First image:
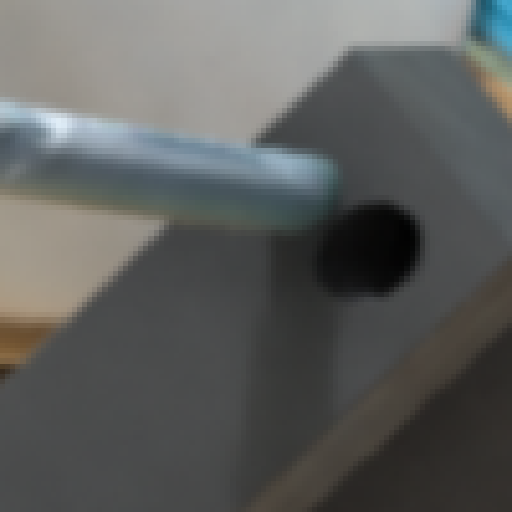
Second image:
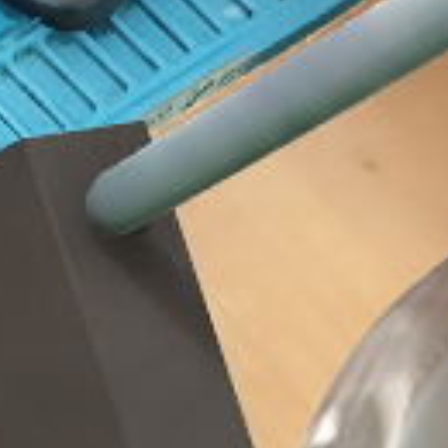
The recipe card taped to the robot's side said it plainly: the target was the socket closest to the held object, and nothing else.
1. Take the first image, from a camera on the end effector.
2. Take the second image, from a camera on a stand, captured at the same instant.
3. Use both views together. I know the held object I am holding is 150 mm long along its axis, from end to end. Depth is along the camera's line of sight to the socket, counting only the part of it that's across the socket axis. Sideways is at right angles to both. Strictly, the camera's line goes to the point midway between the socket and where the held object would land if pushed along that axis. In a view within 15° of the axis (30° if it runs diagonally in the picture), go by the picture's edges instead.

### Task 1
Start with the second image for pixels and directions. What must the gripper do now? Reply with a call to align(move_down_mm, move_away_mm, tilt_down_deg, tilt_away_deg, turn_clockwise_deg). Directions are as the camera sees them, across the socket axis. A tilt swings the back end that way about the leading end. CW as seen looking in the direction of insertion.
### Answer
align(0.3, 5.2, 5, 3, 0)
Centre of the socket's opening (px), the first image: (367, 252)
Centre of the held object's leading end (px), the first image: (311, 196)
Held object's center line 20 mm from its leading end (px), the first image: (210, 178)
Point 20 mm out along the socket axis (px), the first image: (266, 272)
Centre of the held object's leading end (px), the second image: (98, 213)
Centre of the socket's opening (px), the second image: (128, 203)
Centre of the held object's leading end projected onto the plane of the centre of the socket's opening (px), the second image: (95, 215)
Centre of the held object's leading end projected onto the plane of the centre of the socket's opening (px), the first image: (313, 196)

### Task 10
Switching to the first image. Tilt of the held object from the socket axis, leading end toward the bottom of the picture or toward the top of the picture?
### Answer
Down
